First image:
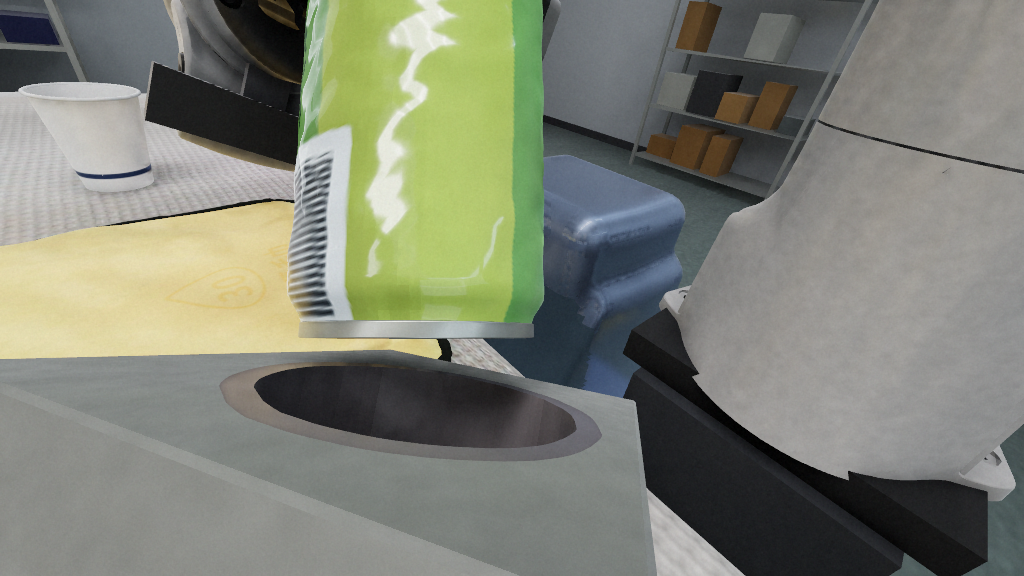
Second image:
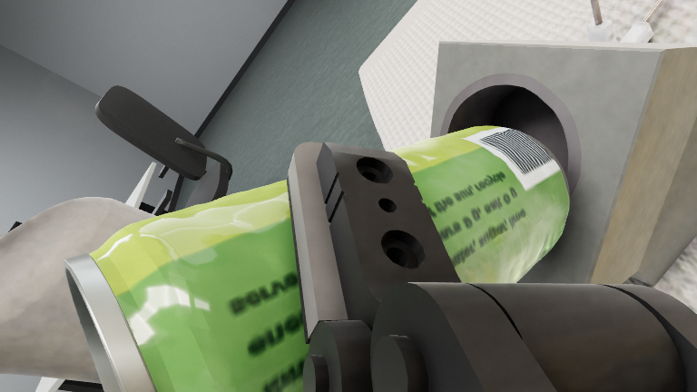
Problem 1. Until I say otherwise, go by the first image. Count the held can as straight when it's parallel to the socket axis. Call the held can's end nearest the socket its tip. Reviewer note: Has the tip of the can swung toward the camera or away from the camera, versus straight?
The tip has swung 3° toward the camera.

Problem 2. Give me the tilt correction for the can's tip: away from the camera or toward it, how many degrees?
Away from the camera, 3°

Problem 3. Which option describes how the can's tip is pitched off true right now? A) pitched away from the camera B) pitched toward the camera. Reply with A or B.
B

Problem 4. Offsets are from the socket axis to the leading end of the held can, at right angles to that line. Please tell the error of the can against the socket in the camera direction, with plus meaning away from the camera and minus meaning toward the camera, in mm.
+14.8 mm

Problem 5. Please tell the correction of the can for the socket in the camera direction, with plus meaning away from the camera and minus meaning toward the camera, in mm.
-14.8 mm

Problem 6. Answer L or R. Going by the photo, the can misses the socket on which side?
L

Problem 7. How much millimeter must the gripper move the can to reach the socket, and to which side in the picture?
3.3 mm to the right

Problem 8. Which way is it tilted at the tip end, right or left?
right
